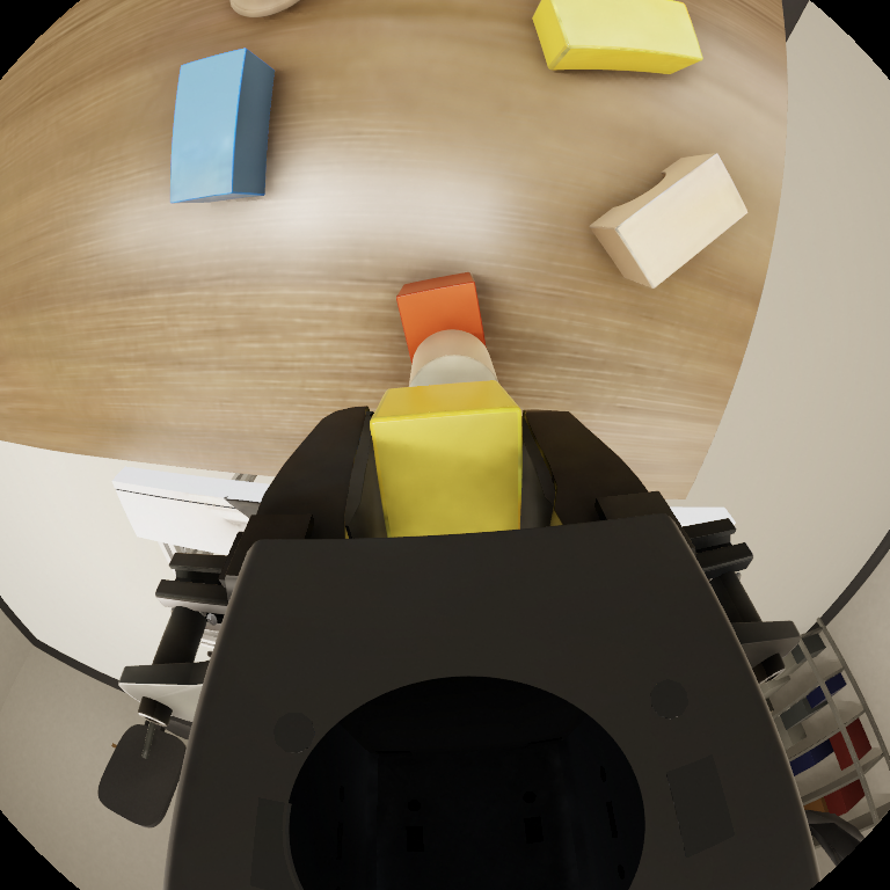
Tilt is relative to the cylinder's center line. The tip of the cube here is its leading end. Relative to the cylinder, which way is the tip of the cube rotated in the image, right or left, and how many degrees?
Left, 1.5 degrees
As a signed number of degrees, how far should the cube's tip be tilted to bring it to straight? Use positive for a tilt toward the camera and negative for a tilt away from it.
+12.4°
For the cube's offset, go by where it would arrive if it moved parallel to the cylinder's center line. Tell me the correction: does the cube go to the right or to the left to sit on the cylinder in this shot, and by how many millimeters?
To the right, 3 millimeters
